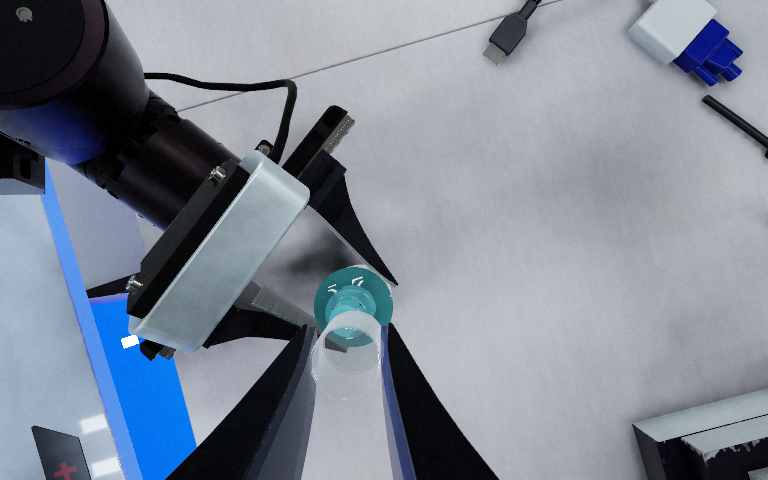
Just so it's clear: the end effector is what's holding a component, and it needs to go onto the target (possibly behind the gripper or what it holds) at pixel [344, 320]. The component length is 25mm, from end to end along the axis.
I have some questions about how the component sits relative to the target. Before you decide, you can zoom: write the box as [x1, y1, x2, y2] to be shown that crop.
[300, 250, 420, 370]
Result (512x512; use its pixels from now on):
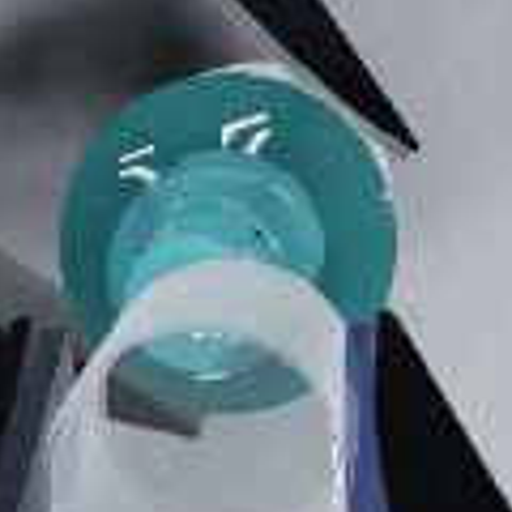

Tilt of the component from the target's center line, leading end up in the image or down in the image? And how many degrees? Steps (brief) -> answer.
Leading end at x=230, y=393
20 mm back along its center line: x=203, y=461
If it were straight, that would be at x=200, y=465
The difference has a component of 4.3 px up in the image
At about 15.66 px/mm, that's 4.3 / 15.66 = 0.3 mm
Its tail end leans asin(0.3 / 20) = 1° that way, so its leading end points down in the image
Final answer: Down, 1 degree

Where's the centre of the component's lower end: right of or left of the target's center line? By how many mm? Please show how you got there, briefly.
Leading end at x=230, y=393, target at x=188, y=302
Gap along the axis ≈ 50.0 mm
Pushed straight on, it lands at x=274, y=284
Its miss has a component of 85.7 px right
Scale that way ≈ 9.29 px/mm
Offset = 85.7 / 9.29 = 9.2 mm
Final answer: Right, 9.2 mm

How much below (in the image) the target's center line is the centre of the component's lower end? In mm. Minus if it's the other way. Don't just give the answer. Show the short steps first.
Leading end at x=230, y=393, target at x=188, y=302
Gap along the axis ≈ 50.0 mm
Pushed straight on, it lands at x=274, y=284
Its miss has a component of 18.0 px up in the image
Scale that way ≈ 9.37 px/mm
Offset = 18.0 / 9.37 = 1.9 mm
Final answer: -1.9

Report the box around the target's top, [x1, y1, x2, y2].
[121, 234, 255, 370]

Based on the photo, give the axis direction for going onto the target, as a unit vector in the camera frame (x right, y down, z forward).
[0.02, 0.03, 1.00]

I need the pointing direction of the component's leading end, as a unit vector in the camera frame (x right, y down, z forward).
[0.01, 0.05, 1.00]

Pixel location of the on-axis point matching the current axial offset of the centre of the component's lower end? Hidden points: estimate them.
x=110, y=418

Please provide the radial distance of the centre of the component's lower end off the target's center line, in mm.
9.4 mm
